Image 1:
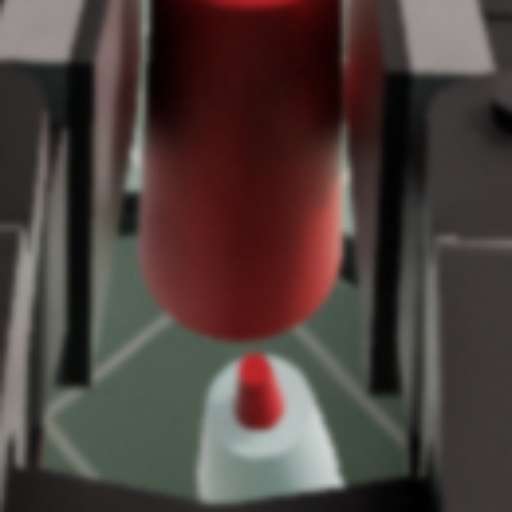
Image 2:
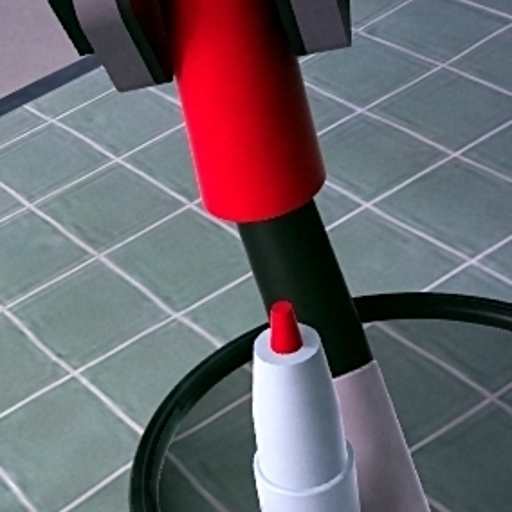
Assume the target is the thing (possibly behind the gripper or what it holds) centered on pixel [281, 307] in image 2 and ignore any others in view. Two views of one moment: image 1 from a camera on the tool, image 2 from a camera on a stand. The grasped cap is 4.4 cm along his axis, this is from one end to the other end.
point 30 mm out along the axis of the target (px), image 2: [256, 130]

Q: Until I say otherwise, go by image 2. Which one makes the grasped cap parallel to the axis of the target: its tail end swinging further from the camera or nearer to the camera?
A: nearer

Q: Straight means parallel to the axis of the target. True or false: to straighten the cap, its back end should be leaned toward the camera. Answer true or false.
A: true
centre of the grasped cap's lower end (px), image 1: [240, 246]
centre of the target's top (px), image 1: [254, 369]
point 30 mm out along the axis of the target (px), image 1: [232, 188]
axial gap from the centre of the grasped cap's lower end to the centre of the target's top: 21.1 mm
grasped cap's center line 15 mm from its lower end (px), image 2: [240, 88]
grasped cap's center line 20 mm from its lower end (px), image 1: [243, 117]
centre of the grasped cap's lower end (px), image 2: [263, 187]

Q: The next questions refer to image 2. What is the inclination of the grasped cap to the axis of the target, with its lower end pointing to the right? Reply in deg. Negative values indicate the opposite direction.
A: 4

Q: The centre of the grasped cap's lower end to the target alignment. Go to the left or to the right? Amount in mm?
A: 0.1 mm right
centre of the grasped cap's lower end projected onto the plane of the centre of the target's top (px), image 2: [281, 307]
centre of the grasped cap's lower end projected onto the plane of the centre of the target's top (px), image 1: [255, 368]

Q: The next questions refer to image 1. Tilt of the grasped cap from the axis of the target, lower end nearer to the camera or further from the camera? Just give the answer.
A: further
